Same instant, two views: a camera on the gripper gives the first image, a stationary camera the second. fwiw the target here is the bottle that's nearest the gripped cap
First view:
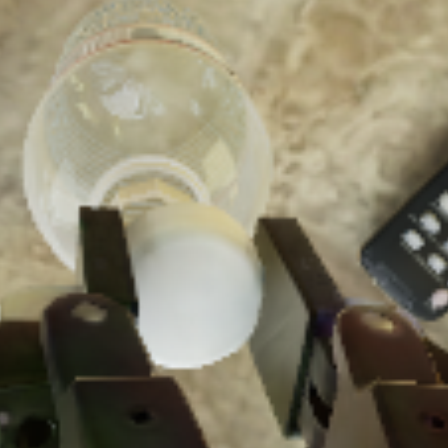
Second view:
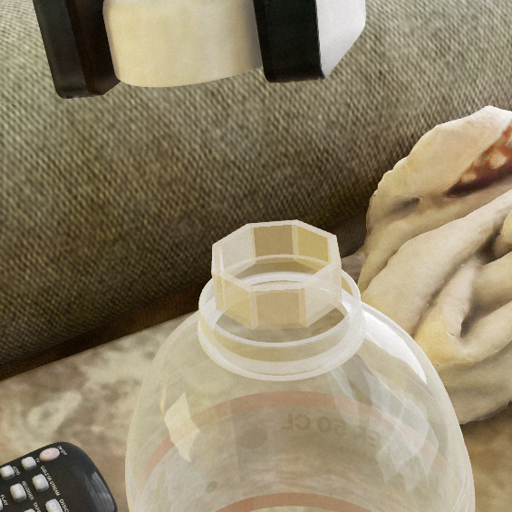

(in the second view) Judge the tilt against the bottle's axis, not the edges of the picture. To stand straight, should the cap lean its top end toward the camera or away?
toward
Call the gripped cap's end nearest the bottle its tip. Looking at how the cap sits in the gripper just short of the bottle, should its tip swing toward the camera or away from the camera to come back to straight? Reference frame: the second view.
Its tip should swing 5° away from the camera.
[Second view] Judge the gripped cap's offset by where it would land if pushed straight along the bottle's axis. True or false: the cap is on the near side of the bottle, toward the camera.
True
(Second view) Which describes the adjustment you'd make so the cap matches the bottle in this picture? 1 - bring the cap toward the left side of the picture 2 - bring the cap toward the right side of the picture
2
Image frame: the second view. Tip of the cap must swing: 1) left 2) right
1
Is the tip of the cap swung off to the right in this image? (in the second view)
Yes.
